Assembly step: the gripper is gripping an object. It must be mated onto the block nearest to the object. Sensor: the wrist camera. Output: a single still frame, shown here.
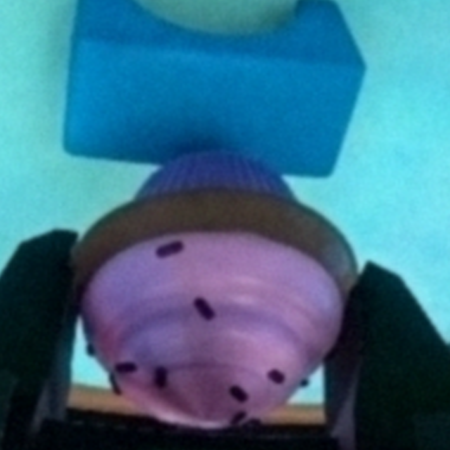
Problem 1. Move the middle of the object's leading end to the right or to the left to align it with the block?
Right
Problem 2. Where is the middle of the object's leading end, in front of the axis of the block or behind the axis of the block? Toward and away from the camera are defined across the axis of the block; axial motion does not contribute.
Behind
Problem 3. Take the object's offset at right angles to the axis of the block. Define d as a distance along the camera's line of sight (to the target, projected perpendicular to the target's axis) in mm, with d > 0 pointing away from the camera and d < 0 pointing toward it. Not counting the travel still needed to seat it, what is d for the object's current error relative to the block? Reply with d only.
14.7
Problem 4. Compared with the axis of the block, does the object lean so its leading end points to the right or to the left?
Right
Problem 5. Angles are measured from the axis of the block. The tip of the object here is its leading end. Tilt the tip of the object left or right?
Left
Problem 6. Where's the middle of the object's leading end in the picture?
[215, 204]
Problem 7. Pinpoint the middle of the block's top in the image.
[214, 118]
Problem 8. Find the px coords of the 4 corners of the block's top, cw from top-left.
[76, 40], [369, 68], [332, 181], [65, 160]
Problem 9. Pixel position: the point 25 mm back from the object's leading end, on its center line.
[212, 299]
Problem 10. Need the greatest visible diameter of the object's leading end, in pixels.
155
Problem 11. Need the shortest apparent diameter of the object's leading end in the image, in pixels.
109
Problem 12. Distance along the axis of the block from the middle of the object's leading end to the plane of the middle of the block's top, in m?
0.0097 m
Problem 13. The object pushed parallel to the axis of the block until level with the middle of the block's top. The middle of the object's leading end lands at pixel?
[212, 172]
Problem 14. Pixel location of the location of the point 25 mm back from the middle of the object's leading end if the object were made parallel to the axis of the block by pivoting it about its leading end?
[222, 299]
